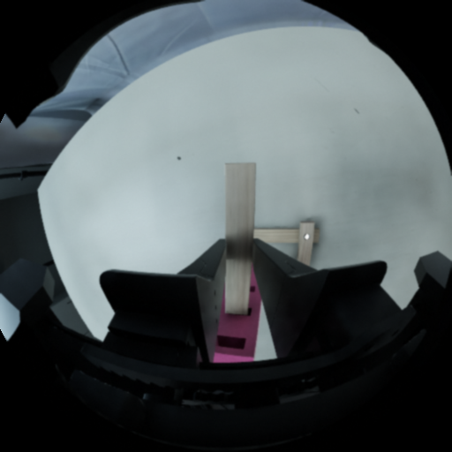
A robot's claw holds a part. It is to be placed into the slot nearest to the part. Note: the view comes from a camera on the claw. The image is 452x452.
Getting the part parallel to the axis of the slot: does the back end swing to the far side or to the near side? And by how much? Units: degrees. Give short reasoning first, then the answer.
Leading end at (236, 311)
50 mm back along its center line: (238, 258)
If it were straight, that would be at (233, 256)
The difference has a component of 2.0 px to the near side
At about 0.6 px/mm, that's 2.0 / 0.6 = 3.3 mm
Its back end leans asin(3.3 / 50) = 4° that way, so its leading end points to the far side
=> 4° to the far side
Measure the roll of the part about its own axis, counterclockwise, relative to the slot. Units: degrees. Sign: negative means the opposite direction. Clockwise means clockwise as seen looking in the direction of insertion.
8
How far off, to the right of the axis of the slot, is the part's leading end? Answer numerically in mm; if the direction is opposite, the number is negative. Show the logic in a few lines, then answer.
Leading end at (236, 311), slot at (238, 310)
Gap along the axis ≈ 1.1 mm
Pushed straight in, it lands at (236, 312)
Its miss has a component of 2.0 px left
Scale that way ≈ 1.23 px/mm
Offset = 2.0 / 1.23 = 1.6 mm
=> -1.6
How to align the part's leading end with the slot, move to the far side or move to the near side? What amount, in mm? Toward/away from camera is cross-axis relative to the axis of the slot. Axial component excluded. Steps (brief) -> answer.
Leading end at (236, 311), slot at (238, 310)
Gap along the axis ≈ 1.1 mm
Pushed straight in, it lands at (236, 312)
Its miss has a component of 1.6 px to the near side
Scale that way ≈ 0.78 px/mm
Offset = 1.6 / 0.78 = 2.1 mm
=> 2.1 mm to the far side
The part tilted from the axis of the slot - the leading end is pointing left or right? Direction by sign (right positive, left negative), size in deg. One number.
-4
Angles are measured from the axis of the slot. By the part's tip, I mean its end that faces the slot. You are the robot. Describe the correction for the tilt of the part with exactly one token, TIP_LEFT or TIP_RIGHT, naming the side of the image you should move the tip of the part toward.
TIP_RIGHT
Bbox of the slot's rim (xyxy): [225, 306, 251, 315]
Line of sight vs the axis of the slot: 48°
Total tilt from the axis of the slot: 6°
